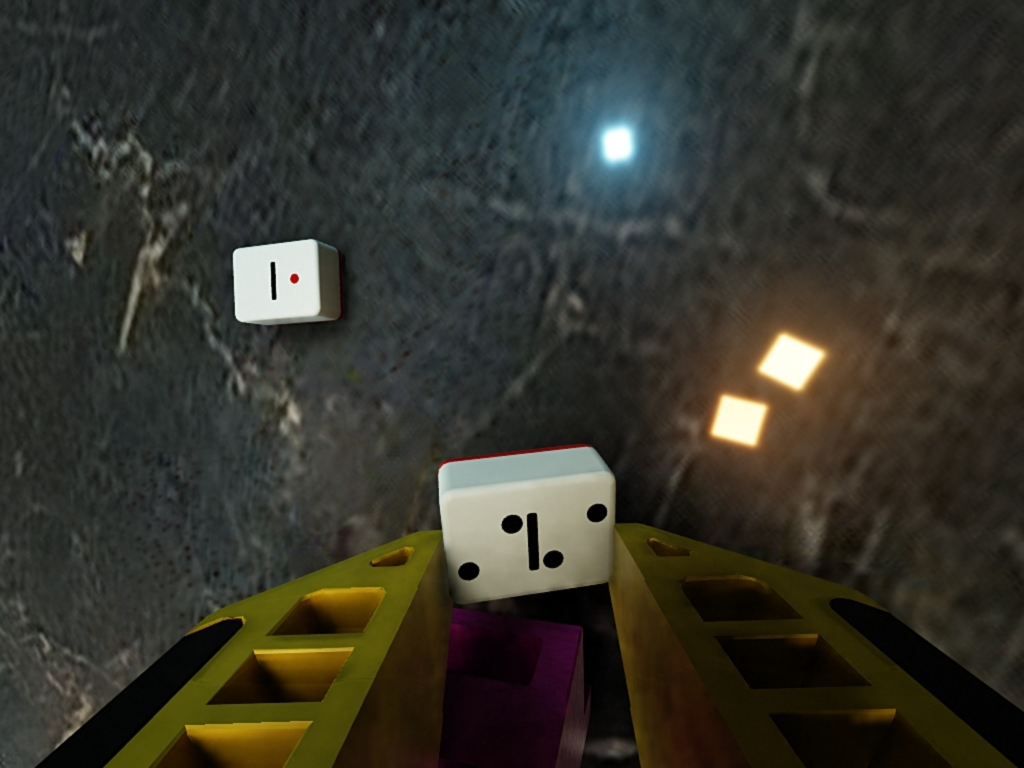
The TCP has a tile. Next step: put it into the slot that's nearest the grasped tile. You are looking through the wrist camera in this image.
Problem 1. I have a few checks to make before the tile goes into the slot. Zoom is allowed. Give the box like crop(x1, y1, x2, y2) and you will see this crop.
crop(230, 188, 810, 768)
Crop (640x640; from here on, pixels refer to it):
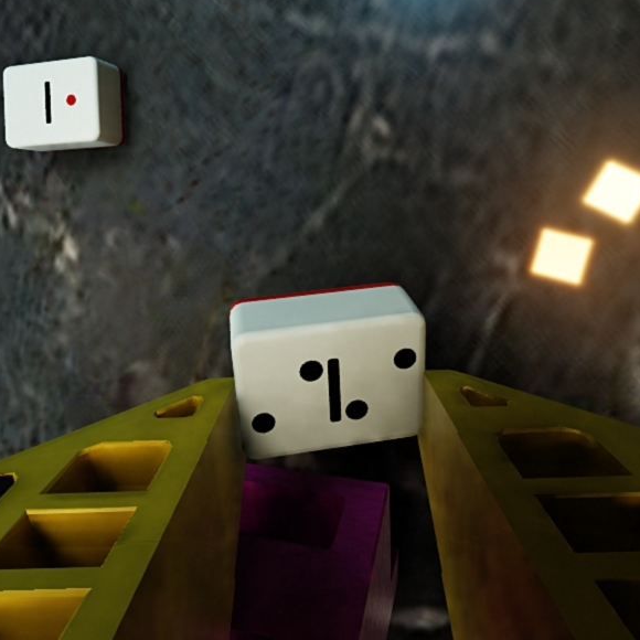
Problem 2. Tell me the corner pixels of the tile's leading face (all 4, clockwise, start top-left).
[241, 411], [400, 389], [426, 437], [244, 465]
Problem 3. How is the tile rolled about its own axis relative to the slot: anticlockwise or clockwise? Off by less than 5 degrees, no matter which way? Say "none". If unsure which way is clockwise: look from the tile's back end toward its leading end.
anticlockwise
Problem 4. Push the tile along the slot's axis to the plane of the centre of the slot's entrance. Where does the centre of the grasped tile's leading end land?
[335, 562]
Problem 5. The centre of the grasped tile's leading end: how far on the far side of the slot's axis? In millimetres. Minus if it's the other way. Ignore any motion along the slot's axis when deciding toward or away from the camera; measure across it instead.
-14.3
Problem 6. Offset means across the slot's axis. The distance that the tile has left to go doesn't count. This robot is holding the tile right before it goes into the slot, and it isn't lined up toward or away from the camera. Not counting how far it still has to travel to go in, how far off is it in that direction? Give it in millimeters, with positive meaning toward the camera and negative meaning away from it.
+14.3 mm
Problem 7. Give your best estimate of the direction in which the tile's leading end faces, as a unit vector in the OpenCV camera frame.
[0.05, 0.95, 0.30]
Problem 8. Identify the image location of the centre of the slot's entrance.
[267, 509]
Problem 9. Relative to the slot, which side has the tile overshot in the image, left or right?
Right
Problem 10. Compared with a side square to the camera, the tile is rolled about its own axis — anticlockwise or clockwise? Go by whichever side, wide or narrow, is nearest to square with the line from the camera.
anticlockwise
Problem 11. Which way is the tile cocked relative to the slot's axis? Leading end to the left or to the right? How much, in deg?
right, 1 degree
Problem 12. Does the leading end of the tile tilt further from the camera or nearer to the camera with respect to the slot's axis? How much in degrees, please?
further, 5 degrees
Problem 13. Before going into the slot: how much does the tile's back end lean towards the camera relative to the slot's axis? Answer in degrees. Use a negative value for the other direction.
5
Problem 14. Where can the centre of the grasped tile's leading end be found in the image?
[329, 423]
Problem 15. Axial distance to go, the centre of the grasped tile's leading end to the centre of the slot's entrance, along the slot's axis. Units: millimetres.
27.5 mm
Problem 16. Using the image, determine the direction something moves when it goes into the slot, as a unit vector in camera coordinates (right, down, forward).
[0.04, 0.97, 0.22]
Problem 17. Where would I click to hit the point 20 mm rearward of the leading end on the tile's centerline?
[324, 315]
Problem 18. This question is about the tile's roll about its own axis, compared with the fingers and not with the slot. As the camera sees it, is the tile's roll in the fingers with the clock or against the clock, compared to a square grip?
against the clock
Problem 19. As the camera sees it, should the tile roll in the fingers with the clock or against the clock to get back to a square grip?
with the clock
